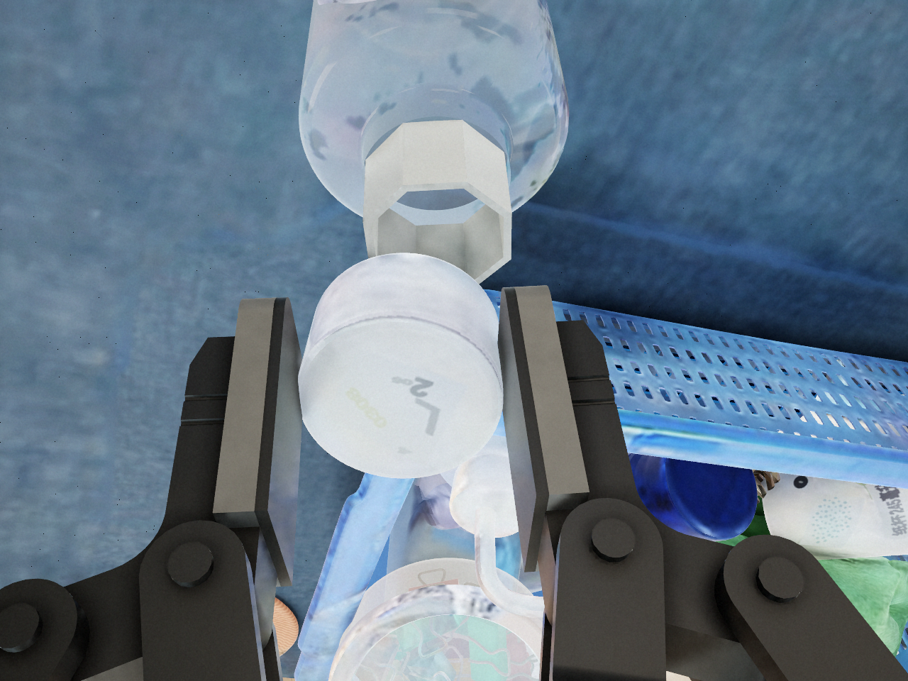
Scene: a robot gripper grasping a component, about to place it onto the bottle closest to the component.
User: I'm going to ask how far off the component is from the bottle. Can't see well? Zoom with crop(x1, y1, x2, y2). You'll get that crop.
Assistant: crop(230, 110, 640, 520)
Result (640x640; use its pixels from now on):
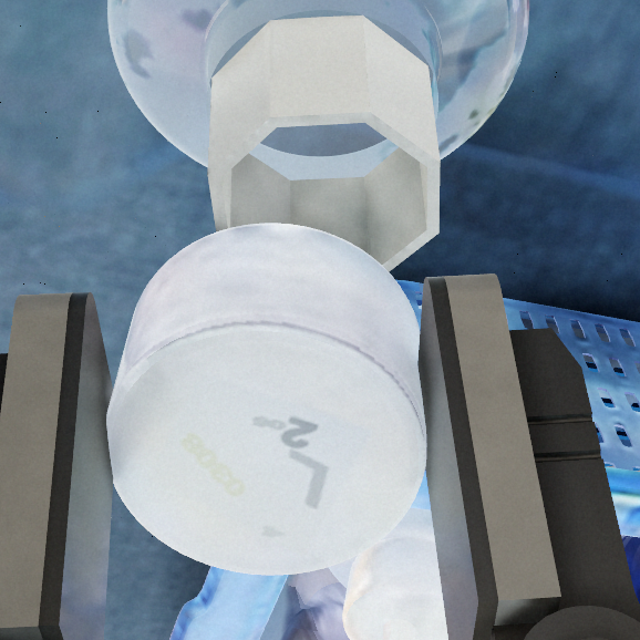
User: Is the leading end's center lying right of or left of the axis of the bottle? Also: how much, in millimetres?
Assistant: Left, 5.9 mm
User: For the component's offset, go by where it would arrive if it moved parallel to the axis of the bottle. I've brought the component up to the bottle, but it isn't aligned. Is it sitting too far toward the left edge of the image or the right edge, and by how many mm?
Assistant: The left edge, 5.9 mm
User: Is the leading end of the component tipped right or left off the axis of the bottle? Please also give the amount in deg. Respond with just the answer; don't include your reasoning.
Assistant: Right, 3 degrees
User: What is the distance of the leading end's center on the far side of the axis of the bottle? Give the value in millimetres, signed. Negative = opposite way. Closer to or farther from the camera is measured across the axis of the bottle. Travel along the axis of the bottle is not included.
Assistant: 12.1
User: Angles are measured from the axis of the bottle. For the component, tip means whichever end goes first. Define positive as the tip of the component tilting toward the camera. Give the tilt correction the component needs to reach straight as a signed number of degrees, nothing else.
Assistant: 14
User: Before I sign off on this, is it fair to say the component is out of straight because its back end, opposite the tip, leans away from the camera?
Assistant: No
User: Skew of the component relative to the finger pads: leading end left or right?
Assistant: Right
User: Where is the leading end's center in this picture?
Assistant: (276, 345)
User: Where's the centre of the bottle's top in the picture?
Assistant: (324, 205)
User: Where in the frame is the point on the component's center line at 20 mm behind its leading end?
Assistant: (265, 452)
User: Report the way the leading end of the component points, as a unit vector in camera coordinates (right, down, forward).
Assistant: [0.01, -0.56, 0.83]
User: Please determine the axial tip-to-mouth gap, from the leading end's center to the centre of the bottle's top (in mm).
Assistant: 10.1 mm
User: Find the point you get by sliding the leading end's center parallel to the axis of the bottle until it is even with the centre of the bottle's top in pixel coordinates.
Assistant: (276, 283)
